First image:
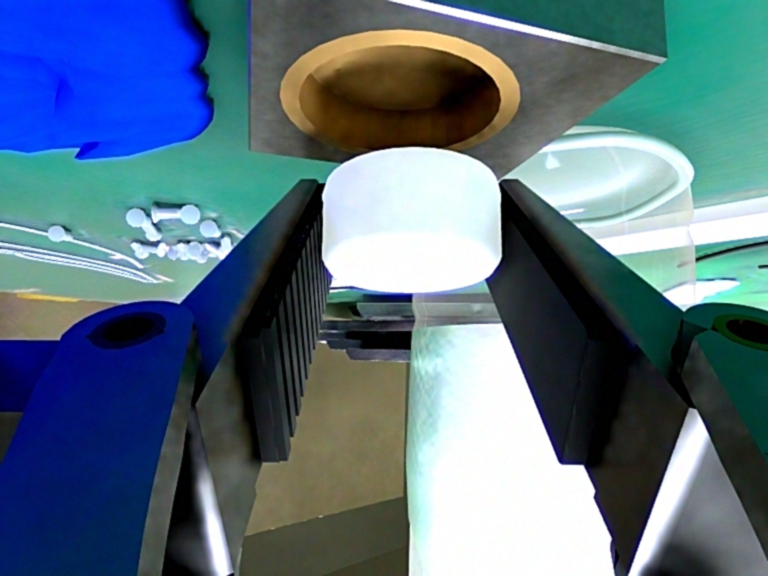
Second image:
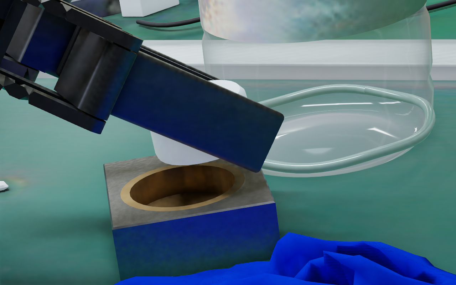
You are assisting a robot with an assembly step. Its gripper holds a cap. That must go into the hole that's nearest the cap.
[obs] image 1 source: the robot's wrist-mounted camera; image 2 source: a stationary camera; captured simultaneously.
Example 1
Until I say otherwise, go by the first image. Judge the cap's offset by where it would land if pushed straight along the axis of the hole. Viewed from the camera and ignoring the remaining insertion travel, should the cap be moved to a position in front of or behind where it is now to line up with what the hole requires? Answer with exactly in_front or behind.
in_front
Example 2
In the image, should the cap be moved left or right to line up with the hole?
Left
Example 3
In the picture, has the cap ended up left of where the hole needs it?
No
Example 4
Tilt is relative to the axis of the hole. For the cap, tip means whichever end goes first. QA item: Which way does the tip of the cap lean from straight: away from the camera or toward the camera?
The tip leans 6° away from the camera.
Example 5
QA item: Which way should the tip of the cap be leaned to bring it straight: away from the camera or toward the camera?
The tip should be leaned 6° toward the camera.
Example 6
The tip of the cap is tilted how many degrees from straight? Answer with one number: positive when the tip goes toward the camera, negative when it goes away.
-6°
